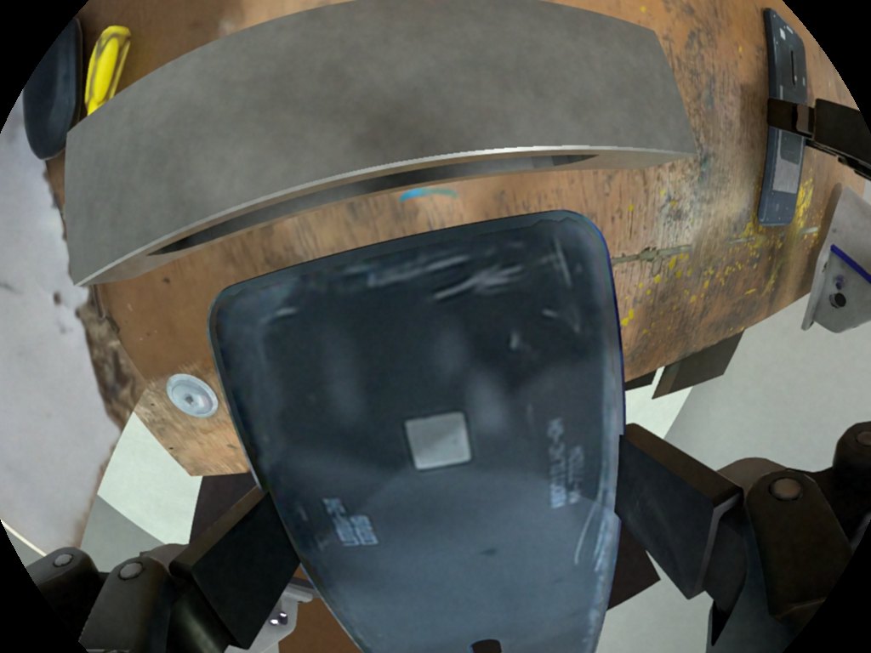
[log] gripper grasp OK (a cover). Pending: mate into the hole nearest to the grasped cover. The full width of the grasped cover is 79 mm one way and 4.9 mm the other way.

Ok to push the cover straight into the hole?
Not yet. Tilt the cover's tail end 7 degrees away from the viewer, pivoting on its leading end. Roll it 9 degrees clockwise, as seen from its tail end. Then guide it straight in.
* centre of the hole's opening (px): [371, 186]
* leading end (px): [384, 243]
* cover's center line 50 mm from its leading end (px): [442, 495]
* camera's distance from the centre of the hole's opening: 5.7 cm
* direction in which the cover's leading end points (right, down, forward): [-0.21, -0.97, -0.11]
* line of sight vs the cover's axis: 80 degrees
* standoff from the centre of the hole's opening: 10 mm
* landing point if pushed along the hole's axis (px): [372, 188]
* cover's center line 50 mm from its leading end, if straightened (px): [442, 478]
